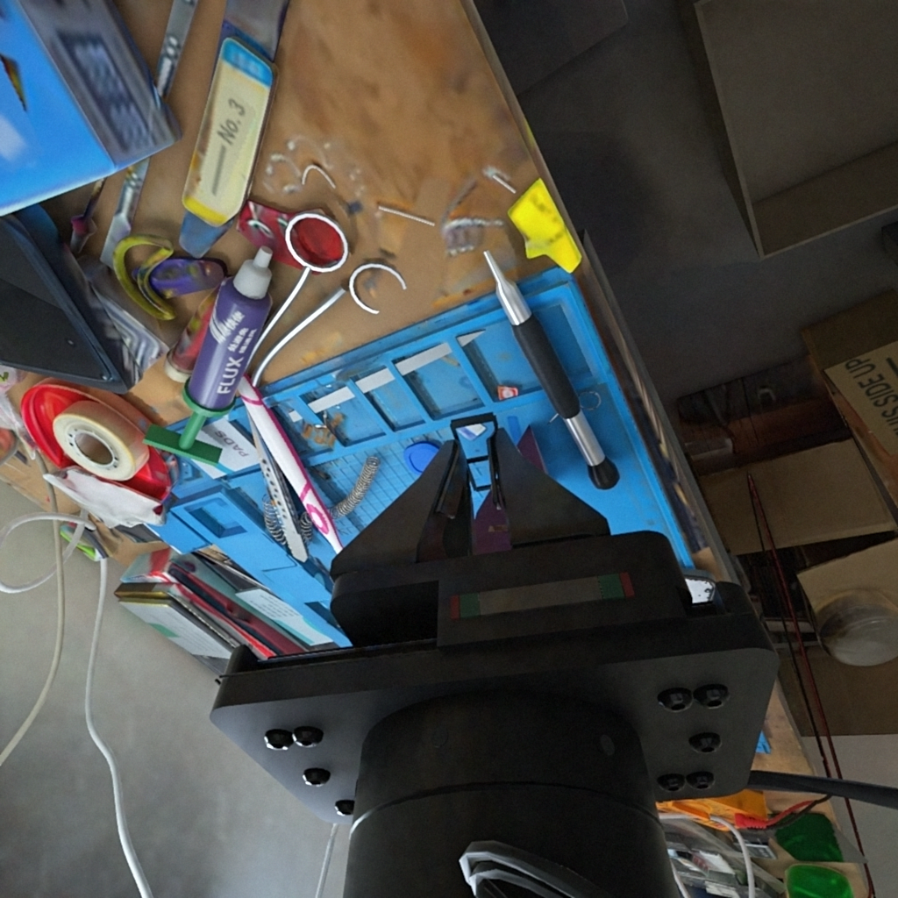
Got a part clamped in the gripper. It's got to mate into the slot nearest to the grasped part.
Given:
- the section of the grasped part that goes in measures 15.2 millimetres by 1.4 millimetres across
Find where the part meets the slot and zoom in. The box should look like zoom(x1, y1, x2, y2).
zoom(380, 370, 580, 570)
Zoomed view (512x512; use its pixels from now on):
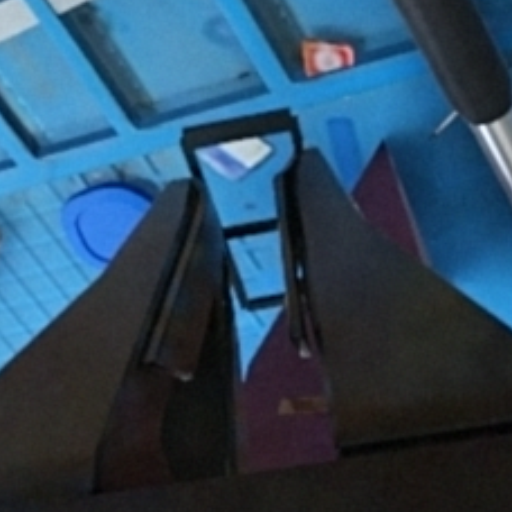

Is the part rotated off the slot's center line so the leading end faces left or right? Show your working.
Leading end at [289, 301]
30 mm back along its center line: [242, 136]
If it were straight, that would be at [215, 146]
The difference has a component of 28.5 px right
At about 7.64 px/mm, that's 28.5 / 7.64 = 3.7 mm
Its rear end leans asin(3.7 / 30) = 7° that way, so its leading end points left
=> Left

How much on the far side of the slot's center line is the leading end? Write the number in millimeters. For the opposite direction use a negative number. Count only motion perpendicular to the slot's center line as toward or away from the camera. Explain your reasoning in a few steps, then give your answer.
Leading end at [289, 301], slot at [335, 403]
Gap along the axis ≈ 27.5 mm
Pushed straight in, it lands at [346, 421]
Its miss has a component of 21.4 px towards the camera
Scale that way ≈ 4.7 px/mm
Offset = 21.4 / 4.7 = 4.6 mm
=> -4.6

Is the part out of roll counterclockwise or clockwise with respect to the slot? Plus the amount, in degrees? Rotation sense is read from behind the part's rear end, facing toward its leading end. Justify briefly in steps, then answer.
Across its leading end, its midline runs from [241, 310] to [337, 293]
Matched to the slot, that would run from [242, 303] to [337, 300]
So it's rolled about 12° counterclockwise
=> Counterclockwise, 12°

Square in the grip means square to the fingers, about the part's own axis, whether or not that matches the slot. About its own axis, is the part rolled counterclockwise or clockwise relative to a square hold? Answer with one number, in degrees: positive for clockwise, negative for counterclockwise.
1

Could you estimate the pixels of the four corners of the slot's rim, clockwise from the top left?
[288, 400], [386, 393], [384, 405], [286, 412]

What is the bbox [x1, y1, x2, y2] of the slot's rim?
[286, 393, 386, 412]

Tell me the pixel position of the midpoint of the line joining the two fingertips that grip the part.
[261, 211]

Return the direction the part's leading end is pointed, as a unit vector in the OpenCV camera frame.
[0.25, 0.76, 0.59]

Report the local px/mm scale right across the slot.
6.3

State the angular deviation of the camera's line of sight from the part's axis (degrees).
48°

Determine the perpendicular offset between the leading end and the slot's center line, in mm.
4.6 mm
